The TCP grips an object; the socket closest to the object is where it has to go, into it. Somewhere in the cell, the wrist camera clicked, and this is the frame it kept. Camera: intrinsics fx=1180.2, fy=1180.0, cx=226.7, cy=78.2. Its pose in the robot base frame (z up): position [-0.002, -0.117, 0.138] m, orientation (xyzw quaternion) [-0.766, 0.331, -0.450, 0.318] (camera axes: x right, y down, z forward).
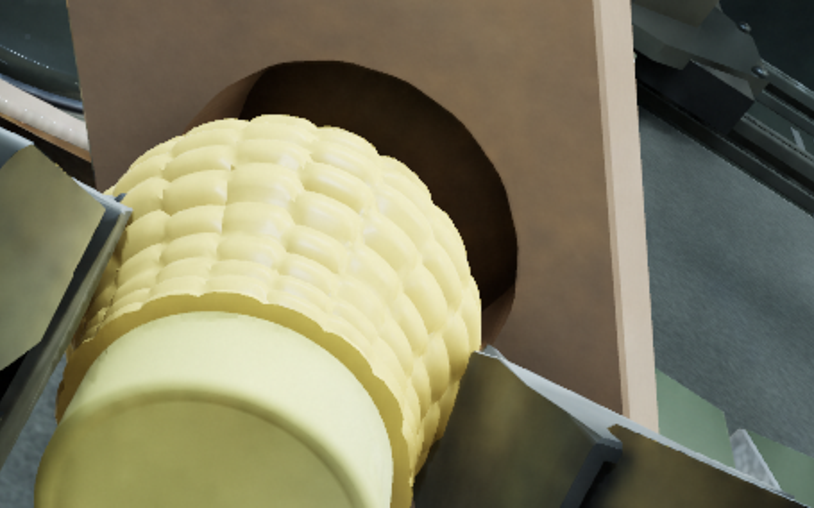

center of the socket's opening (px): [329, 241]
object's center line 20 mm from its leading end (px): [243, 405]
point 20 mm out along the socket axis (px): [266, 314]
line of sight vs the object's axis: 30.6°
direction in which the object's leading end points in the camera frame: [0.19, -0.33, 0.93]
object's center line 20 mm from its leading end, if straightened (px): [199, 378]
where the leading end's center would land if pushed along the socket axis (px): [320, 241]
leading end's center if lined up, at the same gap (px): [288, 289]

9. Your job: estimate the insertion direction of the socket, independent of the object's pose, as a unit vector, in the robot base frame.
[1.00, 0.00, 0.00]

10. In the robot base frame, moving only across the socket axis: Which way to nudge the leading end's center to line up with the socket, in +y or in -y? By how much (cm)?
0.09 cm -y

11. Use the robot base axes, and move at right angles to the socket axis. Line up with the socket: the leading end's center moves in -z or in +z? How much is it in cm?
0.06 cm +z

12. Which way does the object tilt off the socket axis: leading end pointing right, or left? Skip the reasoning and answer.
left

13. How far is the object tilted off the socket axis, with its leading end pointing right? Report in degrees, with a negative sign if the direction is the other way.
-11.0

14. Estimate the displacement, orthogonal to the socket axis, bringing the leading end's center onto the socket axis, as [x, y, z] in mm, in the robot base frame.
[0.0, -0.9, 0.6]

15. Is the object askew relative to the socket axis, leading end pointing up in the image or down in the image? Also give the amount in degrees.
5.7° up
